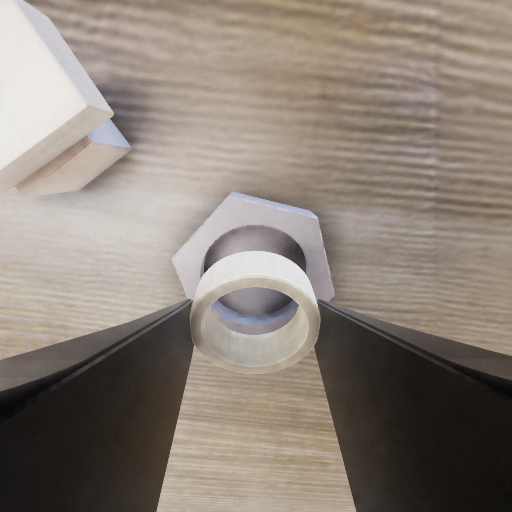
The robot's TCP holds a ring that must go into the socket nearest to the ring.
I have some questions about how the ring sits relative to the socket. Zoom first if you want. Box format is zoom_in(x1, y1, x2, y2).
zoom_in(120, 160, 340, 380)
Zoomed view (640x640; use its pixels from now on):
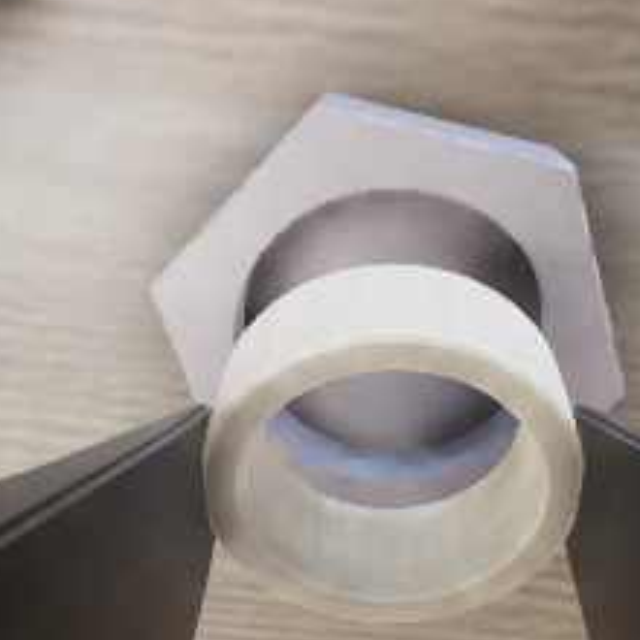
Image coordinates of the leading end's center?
(391, 411)
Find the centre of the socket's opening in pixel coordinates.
(393, 344)
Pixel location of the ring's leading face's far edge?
(391, 534)
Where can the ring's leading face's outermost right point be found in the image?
(560, 410)
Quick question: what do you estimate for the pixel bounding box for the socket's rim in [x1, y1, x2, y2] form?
[233, 188, 552, 482]
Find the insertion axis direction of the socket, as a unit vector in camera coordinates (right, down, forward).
[0.00, -0.31, 0.95]
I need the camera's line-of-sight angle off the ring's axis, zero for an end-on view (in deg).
38.2°
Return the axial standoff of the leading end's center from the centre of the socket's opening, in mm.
16.4 mm
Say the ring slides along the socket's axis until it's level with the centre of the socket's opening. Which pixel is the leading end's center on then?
(391, 359)
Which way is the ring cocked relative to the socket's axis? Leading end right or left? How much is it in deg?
Left, 0.5°
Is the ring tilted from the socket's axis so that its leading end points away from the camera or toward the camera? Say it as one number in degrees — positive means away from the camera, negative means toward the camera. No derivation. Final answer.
-11.0
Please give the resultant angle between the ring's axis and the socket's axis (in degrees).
11.0°
